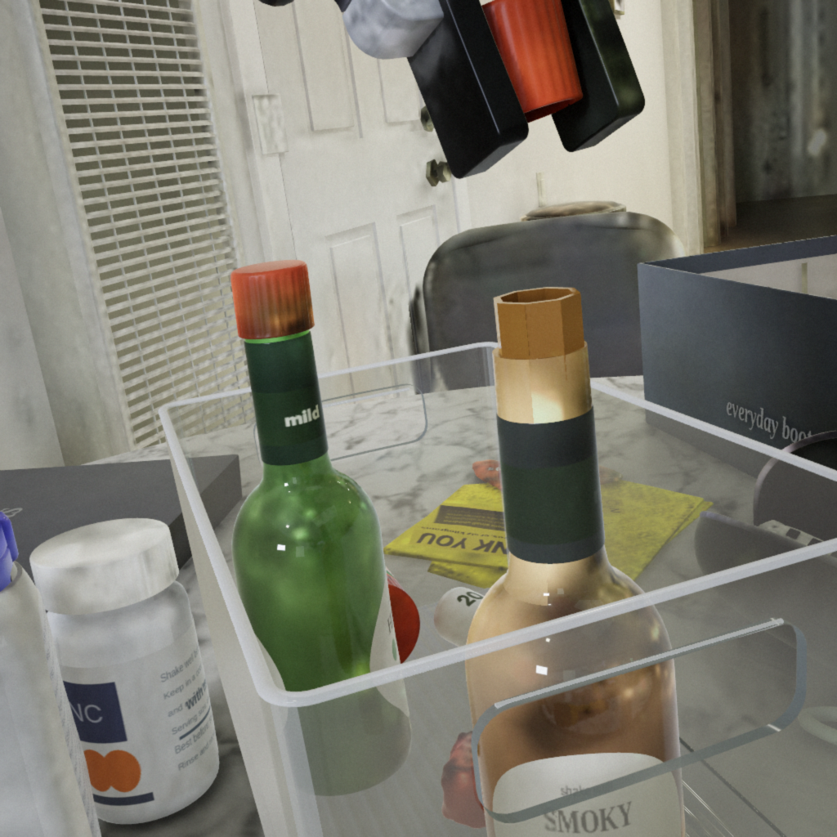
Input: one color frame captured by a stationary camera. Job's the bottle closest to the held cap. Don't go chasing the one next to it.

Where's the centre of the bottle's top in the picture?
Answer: (536,295)

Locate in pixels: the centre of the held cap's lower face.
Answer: (528,117)

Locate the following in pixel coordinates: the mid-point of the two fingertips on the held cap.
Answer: (551,144)

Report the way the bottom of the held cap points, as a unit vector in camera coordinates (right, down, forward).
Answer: [0.32, 0.94, 0.15]

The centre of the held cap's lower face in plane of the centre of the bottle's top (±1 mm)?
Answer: No

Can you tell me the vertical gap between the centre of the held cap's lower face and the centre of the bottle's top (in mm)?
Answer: 36 mm

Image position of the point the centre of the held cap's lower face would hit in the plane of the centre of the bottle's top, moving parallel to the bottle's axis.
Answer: (542,292)

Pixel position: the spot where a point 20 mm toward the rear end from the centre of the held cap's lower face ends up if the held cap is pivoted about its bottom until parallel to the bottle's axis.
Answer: (519,12)

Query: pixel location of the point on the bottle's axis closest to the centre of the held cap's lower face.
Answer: (521,118)

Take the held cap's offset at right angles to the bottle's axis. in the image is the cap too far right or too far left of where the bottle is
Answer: too far right

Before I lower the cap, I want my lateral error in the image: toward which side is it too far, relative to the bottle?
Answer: The right.

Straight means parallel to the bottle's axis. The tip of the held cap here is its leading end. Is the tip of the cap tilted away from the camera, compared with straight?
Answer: No

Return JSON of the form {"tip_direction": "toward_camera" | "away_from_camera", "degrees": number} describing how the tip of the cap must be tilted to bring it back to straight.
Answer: {"tip_direction": "away_from_camera", "degrees": 6}

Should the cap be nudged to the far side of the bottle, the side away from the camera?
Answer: No
